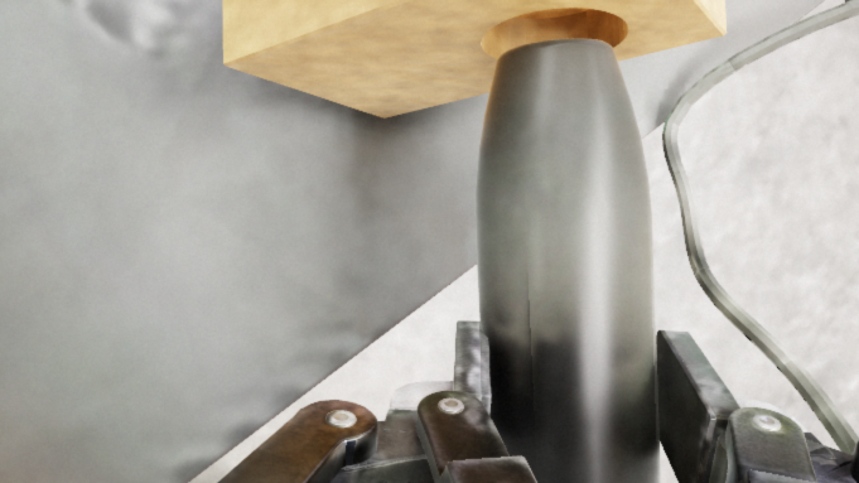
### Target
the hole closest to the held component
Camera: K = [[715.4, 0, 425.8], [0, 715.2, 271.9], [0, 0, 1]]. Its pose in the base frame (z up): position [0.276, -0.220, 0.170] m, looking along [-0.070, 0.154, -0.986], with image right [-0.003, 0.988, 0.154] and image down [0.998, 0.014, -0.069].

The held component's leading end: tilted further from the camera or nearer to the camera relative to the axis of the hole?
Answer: Nearer
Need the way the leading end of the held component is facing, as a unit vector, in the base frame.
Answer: [-0.98, -0.09, 0.16]
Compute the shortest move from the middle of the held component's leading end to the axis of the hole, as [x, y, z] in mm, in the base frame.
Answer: [0.0, 0.2, -0.6]
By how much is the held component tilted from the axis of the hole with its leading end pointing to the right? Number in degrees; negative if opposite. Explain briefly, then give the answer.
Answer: Leading end at [554, 49]
50 mm back along its center line: [563, 275]
If it were straight, that would be at [563, 276]
The difference has a component of 1.0 px to the right
At about 4.62 px/mm, that's 1.0 / 4.62 = 0.2 mm
Its tail end leans asin(0.2 / 50) = 0° that way
Final answer: 0
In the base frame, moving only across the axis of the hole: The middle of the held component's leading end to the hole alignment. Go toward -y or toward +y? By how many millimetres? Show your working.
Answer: Move to the right ≈ 0.0 mm, along [-0.03, 0.94, 0.34]
Move further from the camera ≈ 0.7 mm, along [-0.01, 0.34, -0.94]
y: 0.0 × 0.94 + 0.7 × 0.34 = 0.2 mm
Final answer: +y, 0.2 mm
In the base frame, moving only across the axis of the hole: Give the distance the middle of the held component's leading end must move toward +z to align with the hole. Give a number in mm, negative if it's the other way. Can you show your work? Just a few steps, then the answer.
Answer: Move to the right ≈ 0.0 mm, along [-0.03, 0.94, 0.34]
Move further from the camera ≈ 0.7 mm, along [-0.01, 0.34, -0.94]
z: 0.0 × 0.34 + 0.7 × -0.94 = -0.7 mm
Final answer: -0.7
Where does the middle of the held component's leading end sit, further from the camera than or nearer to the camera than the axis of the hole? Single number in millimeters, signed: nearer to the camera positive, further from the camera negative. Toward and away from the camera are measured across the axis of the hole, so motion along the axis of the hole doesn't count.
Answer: 0.7
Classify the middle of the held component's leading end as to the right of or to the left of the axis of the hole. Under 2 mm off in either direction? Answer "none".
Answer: none
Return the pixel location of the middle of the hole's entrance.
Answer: [553, 39]
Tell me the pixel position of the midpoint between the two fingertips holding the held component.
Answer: [563, 363]
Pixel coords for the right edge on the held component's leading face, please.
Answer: [613, 43]
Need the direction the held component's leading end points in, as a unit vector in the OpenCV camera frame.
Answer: [-0.06, -0.99, -0.10]
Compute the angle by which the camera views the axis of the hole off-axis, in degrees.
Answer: 69 deg
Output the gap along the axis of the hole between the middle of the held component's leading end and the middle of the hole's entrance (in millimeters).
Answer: 2.5 mm
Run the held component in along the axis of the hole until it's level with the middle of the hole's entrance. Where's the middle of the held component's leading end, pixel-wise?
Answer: [553, 38]
